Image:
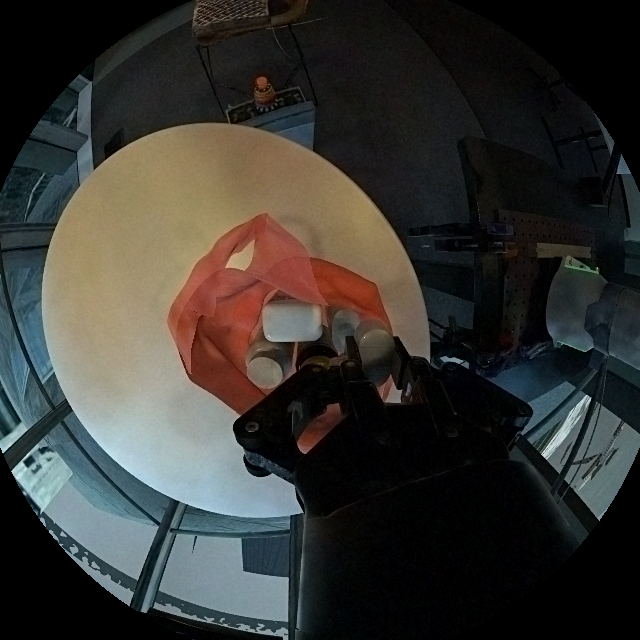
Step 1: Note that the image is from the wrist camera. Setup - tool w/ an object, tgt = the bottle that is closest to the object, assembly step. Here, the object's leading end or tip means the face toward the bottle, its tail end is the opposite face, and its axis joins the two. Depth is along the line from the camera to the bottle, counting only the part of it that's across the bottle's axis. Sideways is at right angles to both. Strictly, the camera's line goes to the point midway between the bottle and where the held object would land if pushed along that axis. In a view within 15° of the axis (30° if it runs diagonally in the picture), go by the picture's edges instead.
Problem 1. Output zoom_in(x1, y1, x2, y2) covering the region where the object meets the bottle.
zoom_in(320, 280, 420, 380)
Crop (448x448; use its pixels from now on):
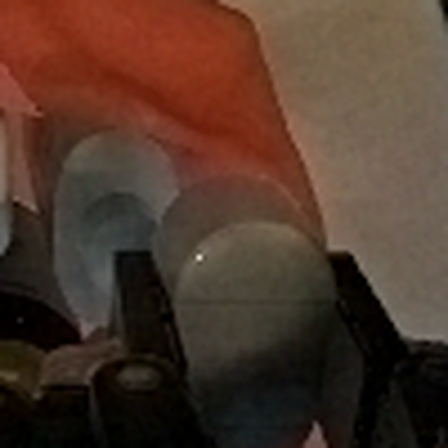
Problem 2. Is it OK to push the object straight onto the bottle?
No. Swing the object's tail end 5.2 deg right, pivoting on its leading end. Shift the object 1.15 cm left and 0.28 cm to the far side. Then guide it straight on.
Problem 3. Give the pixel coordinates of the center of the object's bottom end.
x=224, y=303
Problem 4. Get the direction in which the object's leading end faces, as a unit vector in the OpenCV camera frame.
[0.03, -0.34, 0.94]
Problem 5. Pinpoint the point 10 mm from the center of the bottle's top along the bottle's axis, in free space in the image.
x=137, y=274
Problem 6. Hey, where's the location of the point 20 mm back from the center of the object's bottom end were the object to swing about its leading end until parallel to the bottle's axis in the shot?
x=256, y=357
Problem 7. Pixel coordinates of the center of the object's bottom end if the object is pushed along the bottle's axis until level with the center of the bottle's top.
x=173, y=218
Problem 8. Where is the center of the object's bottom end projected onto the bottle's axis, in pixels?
x=169, y=348
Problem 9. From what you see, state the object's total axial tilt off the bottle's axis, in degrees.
5.2 deg
